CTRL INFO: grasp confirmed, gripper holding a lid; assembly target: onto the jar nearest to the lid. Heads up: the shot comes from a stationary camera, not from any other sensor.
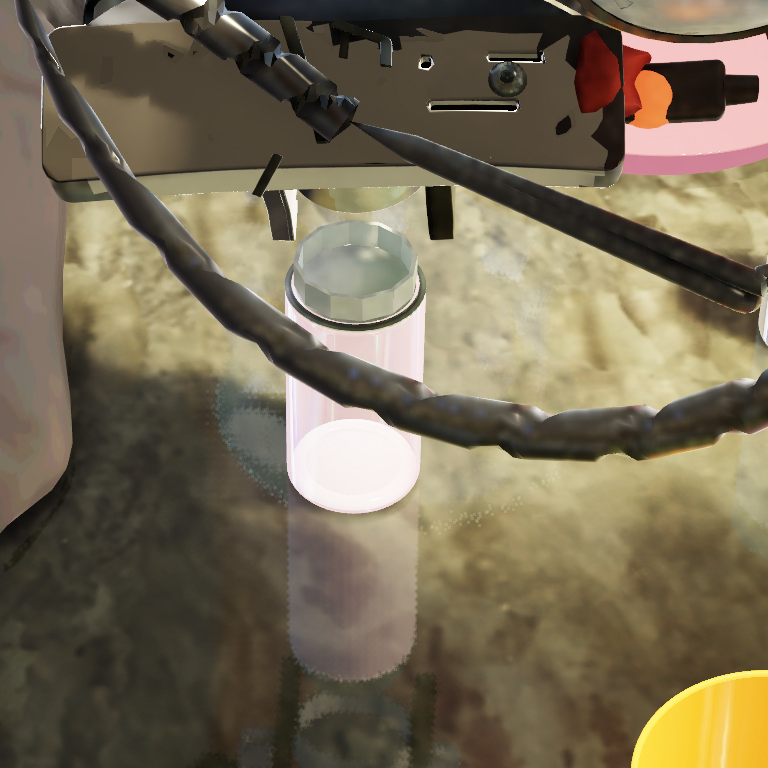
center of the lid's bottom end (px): (360, 157)
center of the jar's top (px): (355, 258)
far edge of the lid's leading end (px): (360, 103)
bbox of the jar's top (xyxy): [294, 219, 417, 298]
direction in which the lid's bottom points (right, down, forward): [0.07, 0.61, 0.79]
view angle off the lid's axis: 42°
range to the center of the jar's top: 84.2 cm
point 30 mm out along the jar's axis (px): (356, 180)
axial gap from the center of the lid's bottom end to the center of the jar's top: 37 mm
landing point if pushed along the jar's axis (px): (359, 254)
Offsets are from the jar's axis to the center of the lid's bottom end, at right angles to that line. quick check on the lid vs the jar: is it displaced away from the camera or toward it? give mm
away from the camera, 2 mm
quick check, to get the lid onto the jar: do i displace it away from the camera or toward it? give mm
toward the camera, 2 mm
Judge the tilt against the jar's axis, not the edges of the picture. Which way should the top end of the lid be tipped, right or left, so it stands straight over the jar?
It should be tipped right.
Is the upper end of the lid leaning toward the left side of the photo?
Yes
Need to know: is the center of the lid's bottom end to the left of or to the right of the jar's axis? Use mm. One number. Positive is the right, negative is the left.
1
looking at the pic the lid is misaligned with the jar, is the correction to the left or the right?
to the left
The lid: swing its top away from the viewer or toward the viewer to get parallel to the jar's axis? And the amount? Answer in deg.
away, 10°
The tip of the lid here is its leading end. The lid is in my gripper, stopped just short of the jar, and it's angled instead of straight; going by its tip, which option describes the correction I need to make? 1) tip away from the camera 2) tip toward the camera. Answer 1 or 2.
2
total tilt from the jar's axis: 11°
